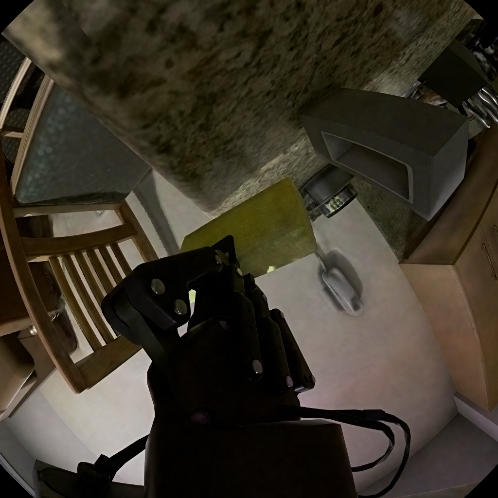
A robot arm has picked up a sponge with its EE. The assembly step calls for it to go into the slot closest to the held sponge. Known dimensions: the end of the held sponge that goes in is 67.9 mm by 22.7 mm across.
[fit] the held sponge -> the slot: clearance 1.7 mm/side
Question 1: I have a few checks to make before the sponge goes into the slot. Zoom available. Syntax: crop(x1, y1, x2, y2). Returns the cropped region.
crop(190, 60, 490, 360)
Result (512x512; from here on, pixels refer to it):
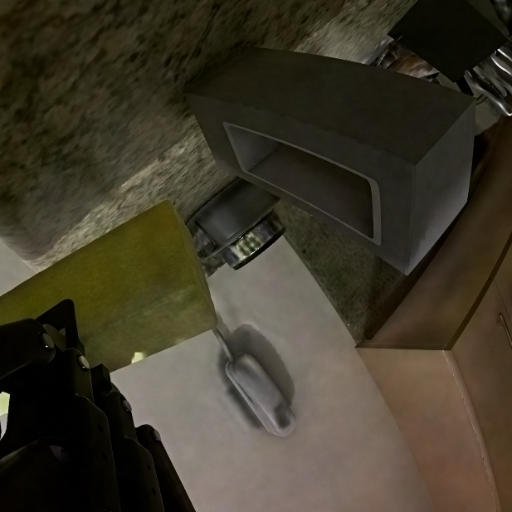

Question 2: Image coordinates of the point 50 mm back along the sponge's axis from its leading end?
(91, 303)

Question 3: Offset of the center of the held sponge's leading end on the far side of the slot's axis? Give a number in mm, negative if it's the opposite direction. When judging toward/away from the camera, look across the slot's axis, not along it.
23.7

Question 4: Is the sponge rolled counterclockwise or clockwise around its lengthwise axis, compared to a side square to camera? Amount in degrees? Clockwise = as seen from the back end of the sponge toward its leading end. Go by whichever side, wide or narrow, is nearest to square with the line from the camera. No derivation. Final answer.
clockwise, 34°

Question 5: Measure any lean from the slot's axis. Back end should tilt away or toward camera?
toward

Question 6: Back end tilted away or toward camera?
away

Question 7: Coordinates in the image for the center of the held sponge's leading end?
(193, 251)

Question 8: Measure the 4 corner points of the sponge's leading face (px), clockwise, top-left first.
(169, 196), (190, 230), (221, 325), (196, 283)

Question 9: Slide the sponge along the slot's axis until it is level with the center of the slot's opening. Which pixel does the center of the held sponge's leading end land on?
(272, 187)

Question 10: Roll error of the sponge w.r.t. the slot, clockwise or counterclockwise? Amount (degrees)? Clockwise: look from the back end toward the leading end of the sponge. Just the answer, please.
counterclockwise, 9°

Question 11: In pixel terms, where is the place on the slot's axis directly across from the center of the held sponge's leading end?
(206, 246)

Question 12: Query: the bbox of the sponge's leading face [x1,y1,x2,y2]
[169, 196, 221, 325]

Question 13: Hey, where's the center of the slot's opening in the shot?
(296, 173)

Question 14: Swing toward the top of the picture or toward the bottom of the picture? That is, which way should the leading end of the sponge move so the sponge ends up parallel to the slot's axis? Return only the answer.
up

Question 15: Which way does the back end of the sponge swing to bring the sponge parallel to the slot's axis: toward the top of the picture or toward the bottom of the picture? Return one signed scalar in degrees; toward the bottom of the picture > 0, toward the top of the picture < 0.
12
